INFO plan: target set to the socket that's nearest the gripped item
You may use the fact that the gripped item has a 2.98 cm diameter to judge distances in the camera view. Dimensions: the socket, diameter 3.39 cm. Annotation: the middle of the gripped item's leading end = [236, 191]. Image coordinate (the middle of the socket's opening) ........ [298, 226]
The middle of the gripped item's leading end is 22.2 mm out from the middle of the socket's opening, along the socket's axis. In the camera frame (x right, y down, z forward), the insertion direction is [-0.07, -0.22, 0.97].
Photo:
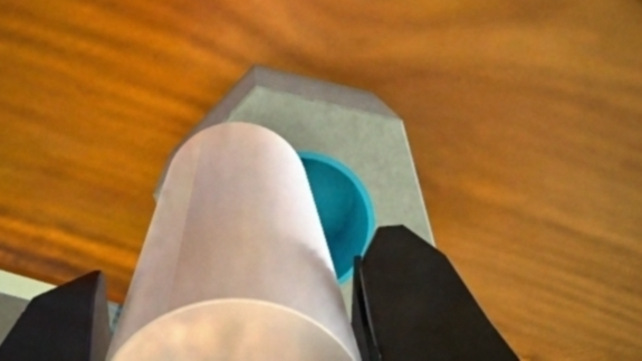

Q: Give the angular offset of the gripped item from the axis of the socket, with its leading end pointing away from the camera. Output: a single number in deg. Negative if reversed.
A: -1

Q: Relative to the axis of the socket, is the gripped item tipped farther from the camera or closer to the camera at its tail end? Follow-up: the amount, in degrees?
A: Farther, 1°

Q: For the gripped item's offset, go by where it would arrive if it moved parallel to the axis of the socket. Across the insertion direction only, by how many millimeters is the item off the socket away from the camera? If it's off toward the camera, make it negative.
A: -16.4 mm

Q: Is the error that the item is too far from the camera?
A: No

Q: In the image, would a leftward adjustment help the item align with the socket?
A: No

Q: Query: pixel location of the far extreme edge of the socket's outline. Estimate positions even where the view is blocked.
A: [305, 291]

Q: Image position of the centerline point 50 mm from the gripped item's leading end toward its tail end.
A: [235, 285]

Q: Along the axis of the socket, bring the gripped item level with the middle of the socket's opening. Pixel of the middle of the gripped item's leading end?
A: [237, 166]
